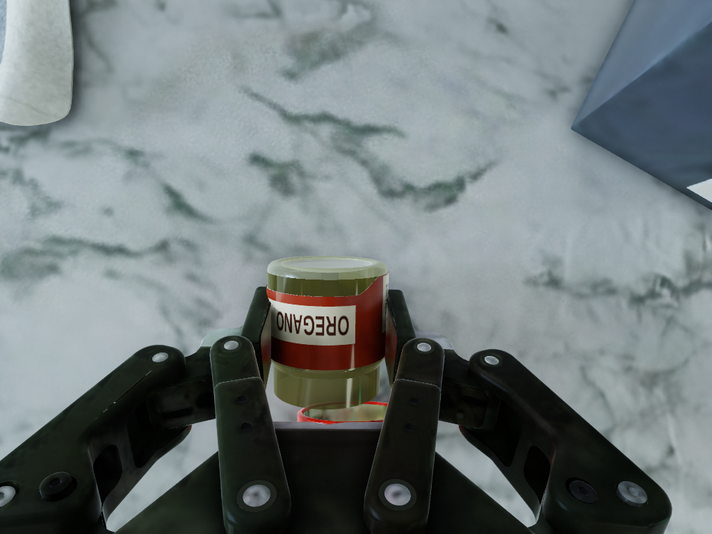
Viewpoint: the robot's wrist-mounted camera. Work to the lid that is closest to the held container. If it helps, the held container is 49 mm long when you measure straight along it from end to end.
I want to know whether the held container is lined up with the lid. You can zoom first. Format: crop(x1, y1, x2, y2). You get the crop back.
crop(140, 140, 460, 460)
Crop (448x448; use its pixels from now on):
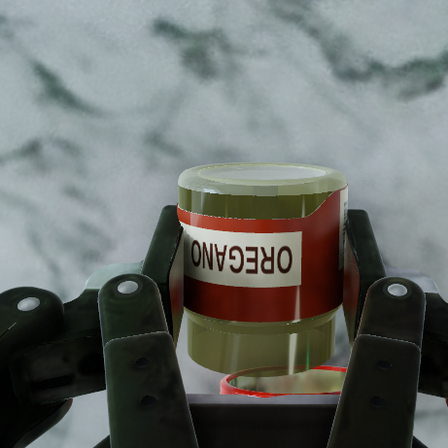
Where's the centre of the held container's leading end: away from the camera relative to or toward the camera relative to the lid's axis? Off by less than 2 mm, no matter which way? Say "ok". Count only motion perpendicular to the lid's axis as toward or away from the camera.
toward
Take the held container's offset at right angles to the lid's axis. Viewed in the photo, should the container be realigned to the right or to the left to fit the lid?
Right
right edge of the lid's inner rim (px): [371, 377]
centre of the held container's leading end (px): [261, 346]
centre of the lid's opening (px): [298, 378]
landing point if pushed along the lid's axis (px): [261, 383]
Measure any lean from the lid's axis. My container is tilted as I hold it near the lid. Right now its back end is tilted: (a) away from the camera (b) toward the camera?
b
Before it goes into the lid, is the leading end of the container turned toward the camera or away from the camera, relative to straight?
away
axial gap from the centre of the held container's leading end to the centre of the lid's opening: 9.9 mm
